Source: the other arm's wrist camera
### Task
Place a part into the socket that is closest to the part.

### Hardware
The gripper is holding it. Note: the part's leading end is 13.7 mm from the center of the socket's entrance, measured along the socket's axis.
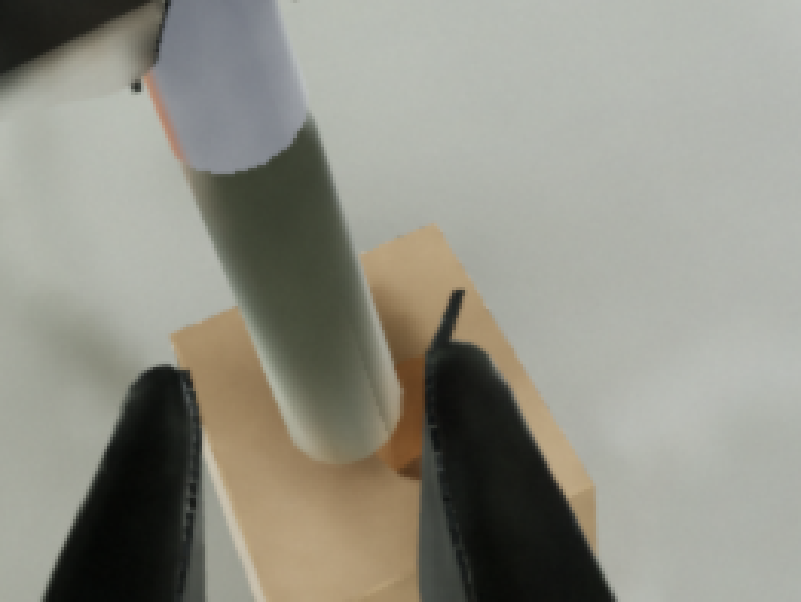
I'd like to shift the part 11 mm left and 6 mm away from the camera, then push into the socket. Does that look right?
No. That move goes the wrong way. Swing the part's rear end 5° right, pivoting on its leading end. Move the part 11 mm right and 6 mm away from the camera. Then guide it straight in.
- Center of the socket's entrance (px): (433,415)
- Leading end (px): (345,410)
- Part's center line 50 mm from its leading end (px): (246,139)
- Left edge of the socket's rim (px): (364,426)
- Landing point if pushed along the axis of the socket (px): (357,475)
